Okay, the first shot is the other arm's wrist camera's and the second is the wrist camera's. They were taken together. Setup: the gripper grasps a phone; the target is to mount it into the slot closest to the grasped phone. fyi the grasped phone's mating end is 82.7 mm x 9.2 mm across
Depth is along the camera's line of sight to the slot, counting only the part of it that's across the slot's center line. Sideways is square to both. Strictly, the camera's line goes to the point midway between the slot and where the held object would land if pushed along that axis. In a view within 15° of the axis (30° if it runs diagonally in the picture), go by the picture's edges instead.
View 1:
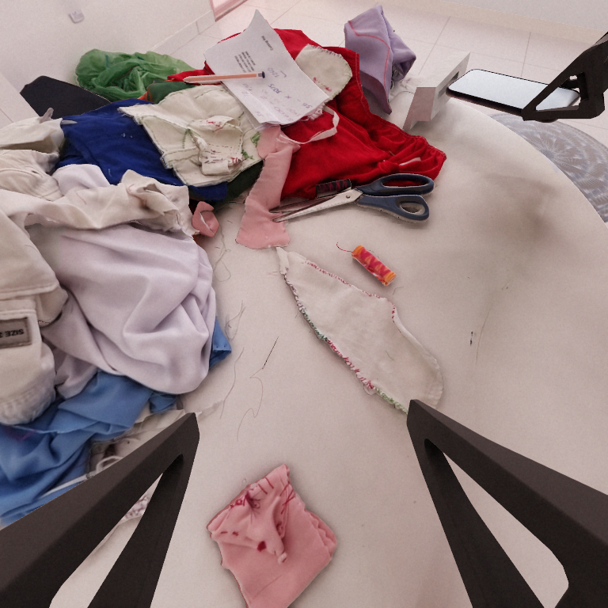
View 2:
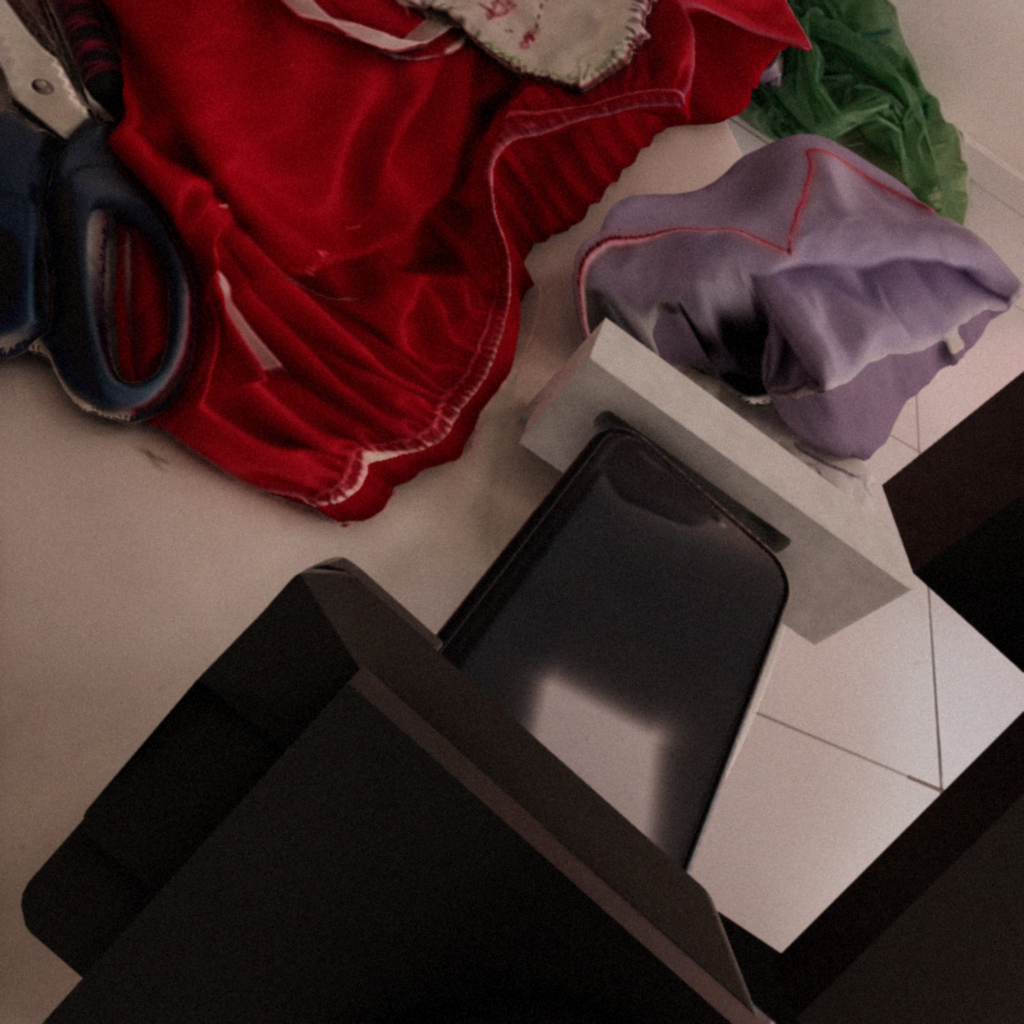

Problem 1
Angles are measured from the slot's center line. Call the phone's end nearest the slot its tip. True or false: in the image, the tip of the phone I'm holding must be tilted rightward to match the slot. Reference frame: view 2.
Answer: False

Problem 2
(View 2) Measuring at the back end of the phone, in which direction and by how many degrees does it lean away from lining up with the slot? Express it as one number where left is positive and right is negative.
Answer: +13°

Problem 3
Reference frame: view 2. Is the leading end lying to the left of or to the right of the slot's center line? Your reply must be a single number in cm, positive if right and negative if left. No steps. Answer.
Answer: 0.4

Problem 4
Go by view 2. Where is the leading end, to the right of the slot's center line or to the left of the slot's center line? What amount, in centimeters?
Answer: 0.4 cm right

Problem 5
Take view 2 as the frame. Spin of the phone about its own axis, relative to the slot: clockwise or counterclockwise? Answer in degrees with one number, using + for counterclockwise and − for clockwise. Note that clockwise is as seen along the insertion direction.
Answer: 0

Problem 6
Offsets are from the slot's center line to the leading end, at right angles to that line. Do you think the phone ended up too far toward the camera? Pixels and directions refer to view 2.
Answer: Yes
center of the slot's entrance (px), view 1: (448, 85)
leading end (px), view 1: (457, 80)
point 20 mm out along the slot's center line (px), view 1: (461, 85)
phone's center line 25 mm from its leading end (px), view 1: (472, 84)
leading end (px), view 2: (701, 497)
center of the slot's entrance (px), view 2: (692, 485)
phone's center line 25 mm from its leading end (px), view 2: (676, 543)
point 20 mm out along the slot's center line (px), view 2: (686, 521)
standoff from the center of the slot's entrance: 1.2 cm
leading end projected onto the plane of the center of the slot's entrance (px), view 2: (704, 477)
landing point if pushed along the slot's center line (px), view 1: (449, 80)
